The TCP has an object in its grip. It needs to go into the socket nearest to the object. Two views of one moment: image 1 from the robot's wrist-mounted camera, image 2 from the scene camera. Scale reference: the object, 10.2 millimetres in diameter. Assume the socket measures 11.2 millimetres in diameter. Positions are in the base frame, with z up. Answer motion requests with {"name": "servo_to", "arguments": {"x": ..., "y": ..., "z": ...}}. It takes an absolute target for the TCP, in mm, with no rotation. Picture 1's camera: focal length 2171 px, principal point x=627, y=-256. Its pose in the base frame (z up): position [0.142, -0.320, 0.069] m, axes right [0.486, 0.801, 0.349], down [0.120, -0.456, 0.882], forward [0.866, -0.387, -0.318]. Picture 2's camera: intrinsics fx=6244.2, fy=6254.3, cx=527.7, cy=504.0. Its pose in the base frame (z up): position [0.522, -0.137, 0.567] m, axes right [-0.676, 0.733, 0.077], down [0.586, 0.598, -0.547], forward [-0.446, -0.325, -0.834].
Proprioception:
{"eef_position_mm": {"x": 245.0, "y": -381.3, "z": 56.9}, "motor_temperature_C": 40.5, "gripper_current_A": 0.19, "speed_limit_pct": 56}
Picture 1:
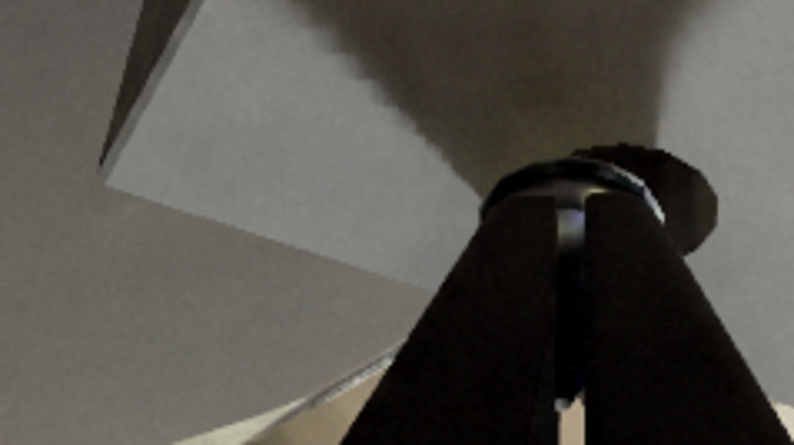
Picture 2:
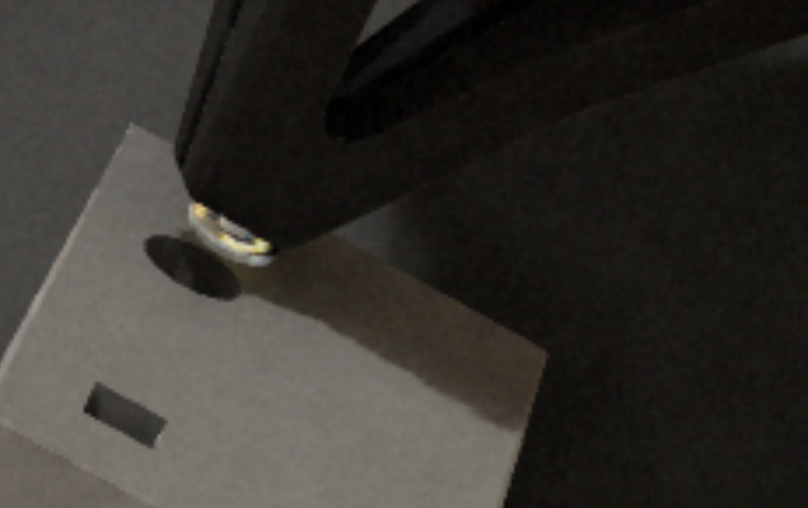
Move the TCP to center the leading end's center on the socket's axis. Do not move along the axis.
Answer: {"name": "servo_to", "arguments": {"x": 248.4, "y": -381.2, "z": 59.5}}

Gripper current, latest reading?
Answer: 0.19 A
